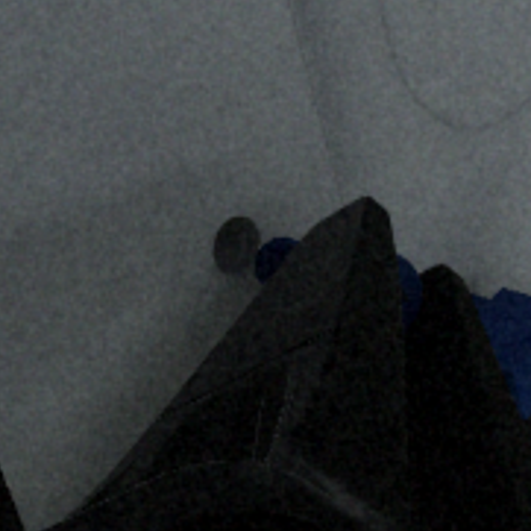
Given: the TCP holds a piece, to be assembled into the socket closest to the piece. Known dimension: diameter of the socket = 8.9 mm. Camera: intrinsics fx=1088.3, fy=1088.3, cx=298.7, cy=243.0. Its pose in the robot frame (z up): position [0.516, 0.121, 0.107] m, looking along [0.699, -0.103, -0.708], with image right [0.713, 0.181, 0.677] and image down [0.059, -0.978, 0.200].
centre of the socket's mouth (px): (237, 245)
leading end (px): (277, 262)
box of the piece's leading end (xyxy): [253, 235, 300, 289]
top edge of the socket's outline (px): (246, 217)
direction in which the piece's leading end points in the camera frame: [-0.51, -0.16, 0.84]
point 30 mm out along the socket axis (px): (383, 291)
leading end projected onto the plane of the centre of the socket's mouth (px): (257, 256)
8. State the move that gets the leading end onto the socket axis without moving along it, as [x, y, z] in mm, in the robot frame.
[-4.5, 1.4, 0.0]
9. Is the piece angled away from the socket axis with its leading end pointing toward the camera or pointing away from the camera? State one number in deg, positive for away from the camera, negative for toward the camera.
12.5
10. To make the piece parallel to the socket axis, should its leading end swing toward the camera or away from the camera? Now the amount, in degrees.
toward, 12.5°
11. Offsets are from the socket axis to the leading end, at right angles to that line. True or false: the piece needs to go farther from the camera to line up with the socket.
False
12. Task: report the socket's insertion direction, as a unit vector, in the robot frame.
[0.00, 0.00, -1.00]
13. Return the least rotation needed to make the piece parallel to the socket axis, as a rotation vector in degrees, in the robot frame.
[1, 13, 0]
